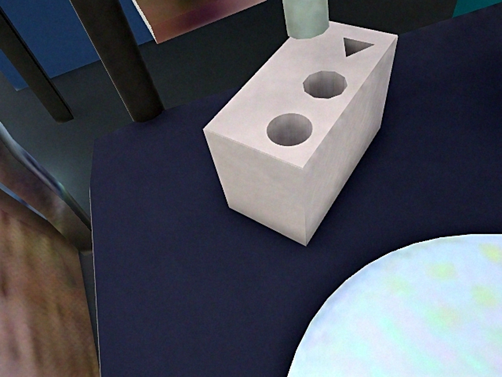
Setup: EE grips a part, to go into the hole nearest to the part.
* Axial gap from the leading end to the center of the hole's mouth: 21.4 mm
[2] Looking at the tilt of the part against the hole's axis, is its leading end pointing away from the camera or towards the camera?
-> Towards
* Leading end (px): [307, 28]
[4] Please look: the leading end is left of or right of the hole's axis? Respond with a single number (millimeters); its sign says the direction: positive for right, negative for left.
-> -5.5
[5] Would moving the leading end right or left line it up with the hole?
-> Right
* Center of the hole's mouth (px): [324, 84]
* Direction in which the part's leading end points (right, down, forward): [0.21, 0.65, 0.73]
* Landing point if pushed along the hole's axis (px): [308, 85]
